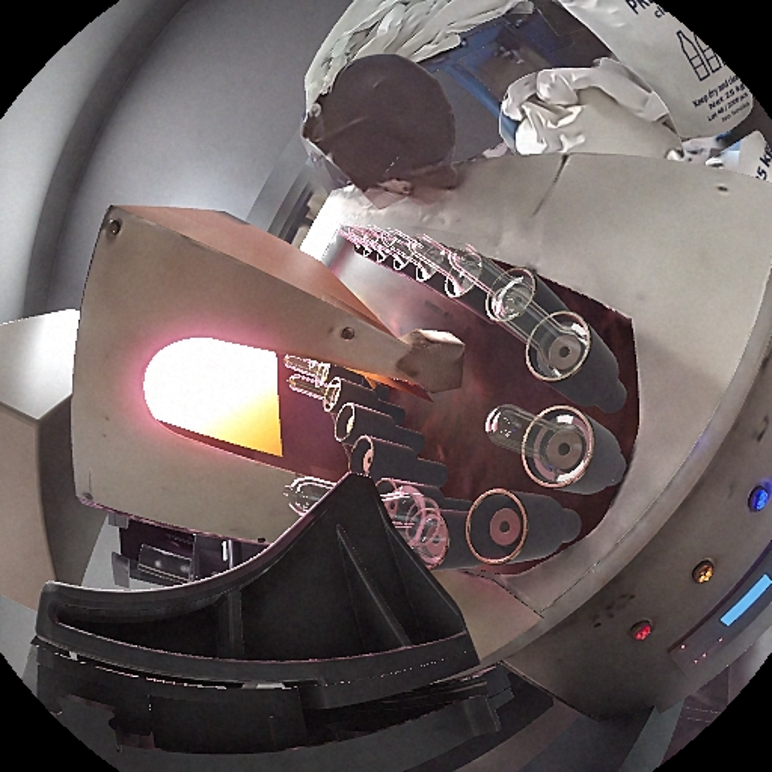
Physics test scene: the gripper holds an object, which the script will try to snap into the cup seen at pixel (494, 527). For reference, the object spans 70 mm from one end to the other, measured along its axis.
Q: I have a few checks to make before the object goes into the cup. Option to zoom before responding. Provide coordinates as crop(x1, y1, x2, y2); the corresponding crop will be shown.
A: crop(220, 360, 570, 710)
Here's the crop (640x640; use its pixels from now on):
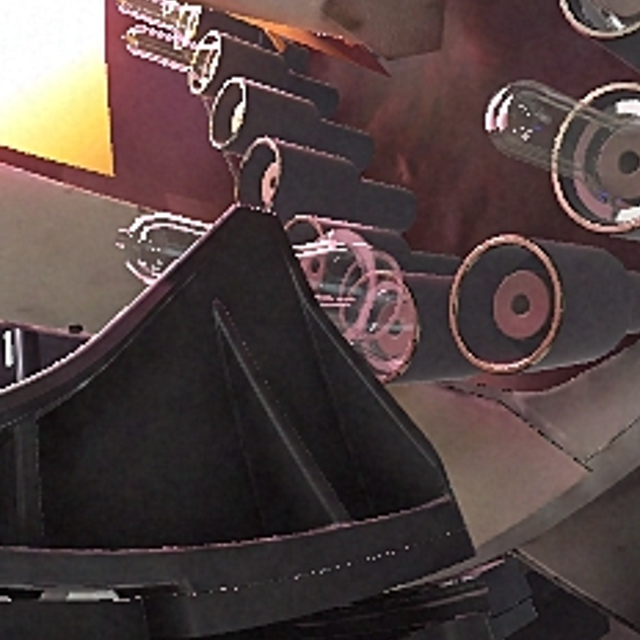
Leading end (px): (369, 295)
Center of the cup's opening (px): (501, 305)
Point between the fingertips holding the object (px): (231, 233)
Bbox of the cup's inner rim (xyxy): [454, 244, 554, 365]
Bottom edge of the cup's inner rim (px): (497, 366)
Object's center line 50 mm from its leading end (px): (202, 260)
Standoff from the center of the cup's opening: 29 mm
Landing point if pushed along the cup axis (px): (441, 300)
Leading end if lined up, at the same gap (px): (430, 303)
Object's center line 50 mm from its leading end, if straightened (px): (197, 275)

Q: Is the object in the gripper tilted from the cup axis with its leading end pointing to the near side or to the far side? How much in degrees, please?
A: Far side, 1.3°

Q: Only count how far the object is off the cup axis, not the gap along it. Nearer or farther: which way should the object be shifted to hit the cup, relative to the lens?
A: Nearer

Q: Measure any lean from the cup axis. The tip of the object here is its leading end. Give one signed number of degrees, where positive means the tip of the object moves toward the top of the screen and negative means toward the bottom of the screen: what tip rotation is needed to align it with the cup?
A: 4.0

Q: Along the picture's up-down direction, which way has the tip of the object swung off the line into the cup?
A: Downward
